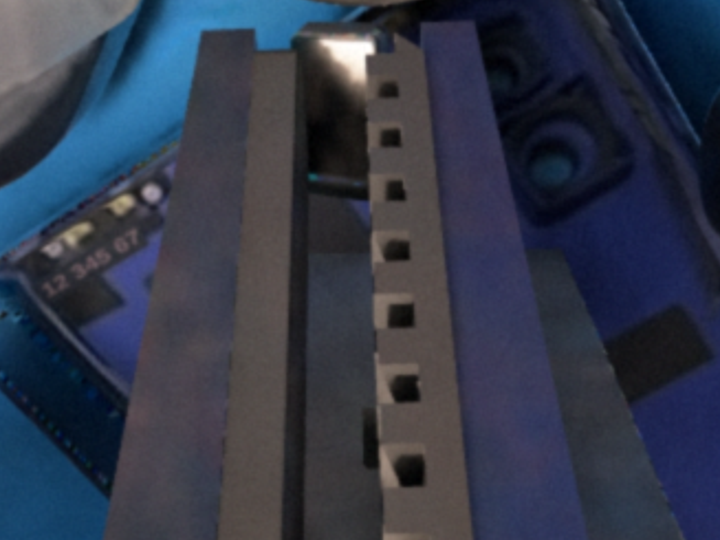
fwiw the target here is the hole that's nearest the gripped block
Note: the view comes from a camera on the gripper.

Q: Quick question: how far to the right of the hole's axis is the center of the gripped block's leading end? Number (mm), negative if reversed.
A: -5.8
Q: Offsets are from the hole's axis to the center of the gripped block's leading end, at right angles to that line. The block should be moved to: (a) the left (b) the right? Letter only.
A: b
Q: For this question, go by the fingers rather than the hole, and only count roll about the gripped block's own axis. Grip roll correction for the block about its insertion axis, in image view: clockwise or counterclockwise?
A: counterclockwise
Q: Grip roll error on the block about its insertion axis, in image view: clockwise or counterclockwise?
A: clockwise
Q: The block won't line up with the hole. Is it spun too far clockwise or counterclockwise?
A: It's spun 13° too far clockwise.
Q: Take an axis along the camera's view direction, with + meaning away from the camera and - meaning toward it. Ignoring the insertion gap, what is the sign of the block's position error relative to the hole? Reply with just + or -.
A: -
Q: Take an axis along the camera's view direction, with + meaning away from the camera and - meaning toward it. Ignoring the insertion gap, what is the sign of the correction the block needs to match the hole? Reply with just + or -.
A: +
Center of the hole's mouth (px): (422, 435)
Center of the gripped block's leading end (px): (345, 190)
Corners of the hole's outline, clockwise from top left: (361, 407), (477, 405), (488, 465), (362, 469)
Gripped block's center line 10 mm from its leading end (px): (341, 63)
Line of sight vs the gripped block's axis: 65°
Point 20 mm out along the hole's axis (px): (421, 228)
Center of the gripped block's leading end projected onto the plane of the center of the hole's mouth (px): (354, 452)
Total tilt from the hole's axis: 0°
